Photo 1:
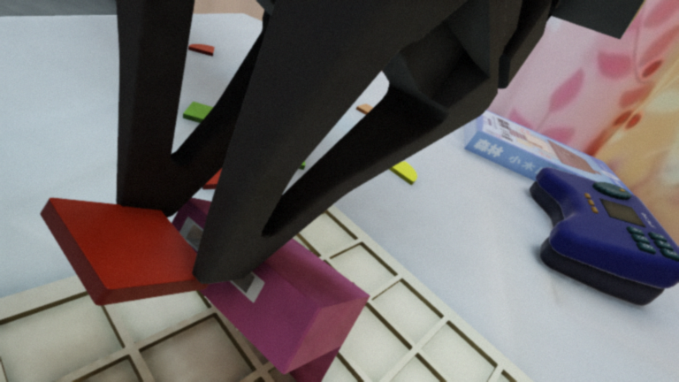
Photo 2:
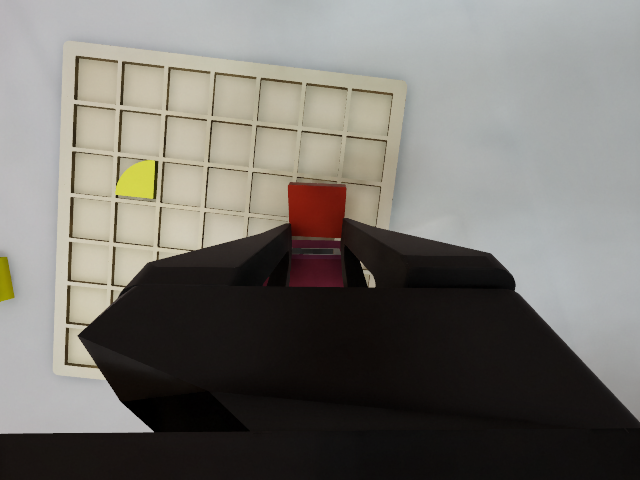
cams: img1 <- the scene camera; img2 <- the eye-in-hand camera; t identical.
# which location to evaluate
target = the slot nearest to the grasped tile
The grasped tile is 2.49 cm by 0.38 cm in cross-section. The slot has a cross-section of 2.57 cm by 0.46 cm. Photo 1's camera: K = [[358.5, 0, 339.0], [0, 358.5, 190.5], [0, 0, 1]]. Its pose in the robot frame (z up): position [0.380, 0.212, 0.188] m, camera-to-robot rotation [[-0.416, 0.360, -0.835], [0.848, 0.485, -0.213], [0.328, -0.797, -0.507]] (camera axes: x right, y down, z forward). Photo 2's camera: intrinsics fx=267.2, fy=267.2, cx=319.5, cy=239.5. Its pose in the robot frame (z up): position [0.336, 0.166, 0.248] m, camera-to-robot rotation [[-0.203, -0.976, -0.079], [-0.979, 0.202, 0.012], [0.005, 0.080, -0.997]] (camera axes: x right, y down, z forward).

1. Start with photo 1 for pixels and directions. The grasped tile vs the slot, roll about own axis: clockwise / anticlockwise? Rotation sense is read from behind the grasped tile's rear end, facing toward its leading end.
Clockwise
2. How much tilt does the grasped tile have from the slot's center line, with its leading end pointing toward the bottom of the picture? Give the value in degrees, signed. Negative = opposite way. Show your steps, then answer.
Leading end at (182, 246)
20 mm back along its center line: (97, 247)
If it were straight, that would be at (95, 243)
The difference has a component of 4.3 px toward the bottom of the picture
At about 5.42 px/mm, that's 4.3 / 5.42 = 0.8 mm
Its rear end leans asin(0.8 / 20) = 2° that way, so its leading end points toward the top of the picture
=> -2
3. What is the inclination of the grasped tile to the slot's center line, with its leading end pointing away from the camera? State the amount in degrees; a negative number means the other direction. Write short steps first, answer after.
Leading end at (182, 246)
20 mm back along its center line: (97, 247)
If it were straight, that would be at (95, 243)
The difference has a component of 2.7 px nearer to the camera
At about 3.27 px/mm, that's 2.7 / 3.27 = 0.8 mm
Its rear end leans asin(0.8 / 20) = 2° that way, so its leading end points further from the camera
=> 2
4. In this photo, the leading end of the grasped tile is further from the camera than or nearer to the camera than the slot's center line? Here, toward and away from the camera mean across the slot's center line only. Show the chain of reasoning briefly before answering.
Photo 1: leading end at (182, 246), slot at (218, 256)
Photo 2: leading end at (316, 235), slot at (308, 251)
Let g be the gap along the axis, d the offset away from photo 1's camera, and s the offset downward in photo 1
s ≈ -2.1 mm
In photo 1 it looks 8.4 mm out along the axis: 0.69 g + 0.72 d + 0.01 s = 8.4
In photo 2 it looks 3.4 mm across the axis (right is positive): 0.81 d - 0.59 s = 3.4
Solving: g = 9.4 mm, d = 2.7 mm
=> Further
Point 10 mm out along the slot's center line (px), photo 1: (187, 256)
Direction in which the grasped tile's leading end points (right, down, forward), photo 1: [0.39, 0.13, 0.91]
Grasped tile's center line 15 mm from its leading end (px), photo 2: (316, 205)
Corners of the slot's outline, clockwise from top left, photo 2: (281, 248), (333, 248), (334, 254), (281, 253)
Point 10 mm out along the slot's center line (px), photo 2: (309, 233)
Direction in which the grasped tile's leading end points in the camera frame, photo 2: [-0.02, 0.86, 0.51]
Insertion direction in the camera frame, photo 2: [-0.08, 0.85, 0.52]
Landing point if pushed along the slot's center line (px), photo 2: (315, 251)
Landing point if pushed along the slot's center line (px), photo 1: (211, 247)
